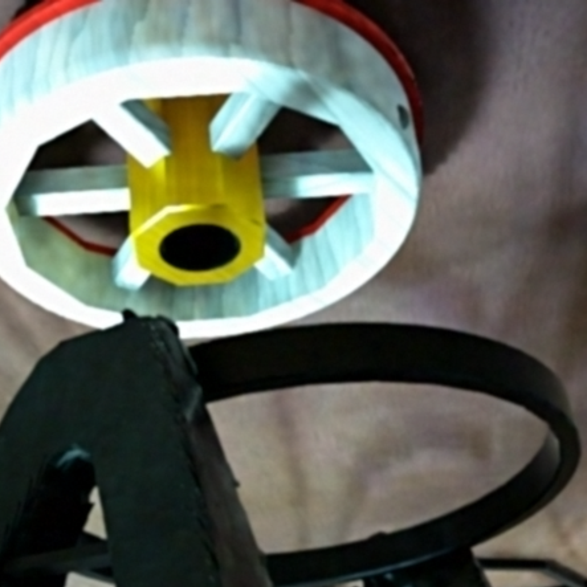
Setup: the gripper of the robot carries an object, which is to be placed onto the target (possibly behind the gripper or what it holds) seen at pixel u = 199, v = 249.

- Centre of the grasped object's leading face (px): (295, 467)
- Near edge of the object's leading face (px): (294, 323)
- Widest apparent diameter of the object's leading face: 558 px
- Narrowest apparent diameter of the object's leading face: 229 px
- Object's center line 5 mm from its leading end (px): (300, 502)
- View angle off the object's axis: 67°
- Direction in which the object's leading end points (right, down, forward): [-0.11, -0.89, 0.44]
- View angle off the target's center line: 55°
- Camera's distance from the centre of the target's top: 14.9 cm
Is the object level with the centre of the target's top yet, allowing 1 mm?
No
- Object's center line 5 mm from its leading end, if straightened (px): (299, 502)
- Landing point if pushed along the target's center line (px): (271, 252)
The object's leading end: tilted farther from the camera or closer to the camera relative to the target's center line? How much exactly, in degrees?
1° farther
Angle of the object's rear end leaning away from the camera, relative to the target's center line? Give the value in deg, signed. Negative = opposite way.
-1
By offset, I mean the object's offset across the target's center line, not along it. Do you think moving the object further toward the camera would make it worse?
No
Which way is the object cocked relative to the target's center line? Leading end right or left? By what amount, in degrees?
1° left
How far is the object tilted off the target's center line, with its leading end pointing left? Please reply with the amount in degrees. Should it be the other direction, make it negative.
1
